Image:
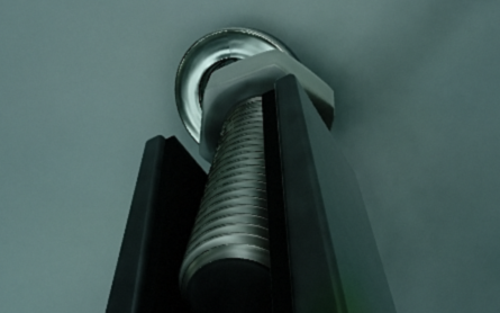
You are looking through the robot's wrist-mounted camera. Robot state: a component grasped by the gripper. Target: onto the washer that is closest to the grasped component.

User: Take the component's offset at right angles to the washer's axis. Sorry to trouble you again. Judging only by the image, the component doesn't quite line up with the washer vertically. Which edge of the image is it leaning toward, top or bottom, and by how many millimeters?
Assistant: Bottom, 0.8 mm
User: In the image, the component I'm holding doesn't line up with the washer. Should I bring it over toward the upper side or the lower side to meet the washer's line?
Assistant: upper
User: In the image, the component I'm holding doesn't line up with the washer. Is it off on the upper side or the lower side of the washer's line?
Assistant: lower
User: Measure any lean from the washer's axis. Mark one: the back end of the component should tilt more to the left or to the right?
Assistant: left
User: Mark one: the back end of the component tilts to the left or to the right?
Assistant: right
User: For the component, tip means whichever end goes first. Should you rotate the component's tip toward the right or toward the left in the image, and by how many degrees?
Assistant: Toward the right, 15°
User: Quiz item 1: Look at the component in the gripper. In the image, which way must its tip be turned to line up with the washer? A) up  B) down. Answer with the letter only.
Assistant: B
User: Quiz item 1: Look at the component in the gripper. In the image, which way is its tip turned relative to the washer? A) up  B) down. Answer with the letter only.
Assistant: A
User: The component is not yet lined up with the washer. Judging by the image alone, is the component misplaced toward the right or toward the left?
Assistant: Toward the right
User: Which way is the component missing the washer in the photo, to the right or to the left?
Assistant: It's missing it to the right.
